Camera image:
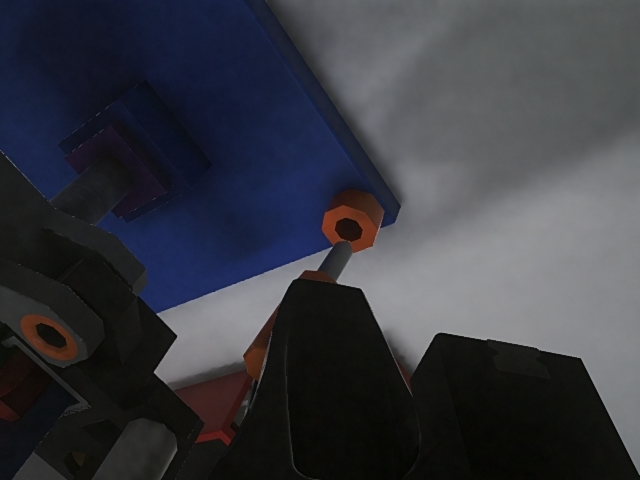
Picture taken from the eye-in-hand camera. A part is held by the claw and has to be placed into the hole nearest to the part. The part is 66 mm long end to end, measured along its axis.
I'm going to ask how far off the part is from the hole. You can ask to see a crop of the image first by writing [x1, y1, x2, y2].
[310, 160, 460, 310]
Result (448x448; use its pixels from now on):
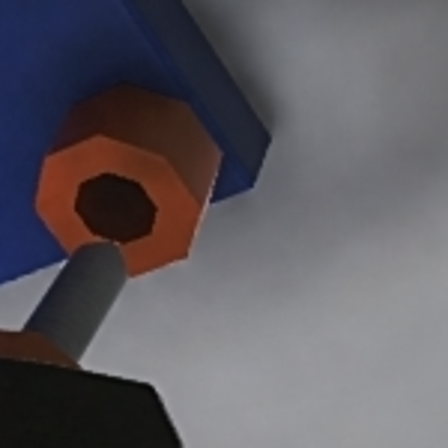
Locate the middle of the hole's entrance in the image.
[115, 208]
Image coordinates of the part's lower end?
[109, 252]
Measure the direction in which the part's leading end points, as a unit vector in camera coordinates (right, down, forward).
[0.34, -0.48, 0.81]
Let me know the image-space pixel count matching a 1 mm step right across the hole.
8.2
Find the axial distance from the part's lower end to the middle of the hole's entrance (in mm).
12.9 mm
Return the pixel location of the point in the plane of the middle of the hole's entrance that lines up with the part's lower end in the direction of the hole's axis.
[138, 188]
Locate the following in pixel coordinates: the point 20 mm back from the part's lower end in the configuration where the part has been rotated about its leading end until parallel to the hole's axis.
[58, 365]
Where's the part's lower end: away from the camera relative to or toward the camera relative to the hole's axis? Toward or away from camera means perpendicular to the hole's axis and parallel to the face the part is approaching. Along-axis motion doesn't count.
toward
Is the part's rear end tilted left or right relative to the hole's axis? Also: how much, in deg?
left, 5 degrees
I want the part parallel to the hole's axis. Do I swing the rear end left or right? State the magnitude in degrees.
right, 5 degrees
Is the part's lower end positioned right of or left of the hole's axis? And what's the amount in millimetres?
right, 1.5 mm
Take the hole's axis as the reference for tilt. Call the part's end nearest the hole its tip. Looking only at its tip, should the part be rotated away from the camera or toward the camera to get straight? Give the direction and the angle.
Toward the camera, 6°
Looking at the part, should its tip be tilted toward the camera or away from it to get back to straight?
toward
